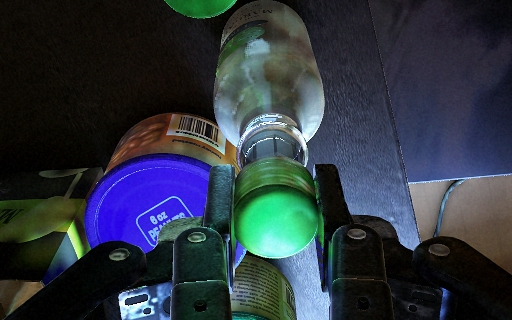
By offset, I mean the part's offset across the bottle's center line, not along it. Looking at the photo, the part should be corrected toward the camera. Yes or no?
No

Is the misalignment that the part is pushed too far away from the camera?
No

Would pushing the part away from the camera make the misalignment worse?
No
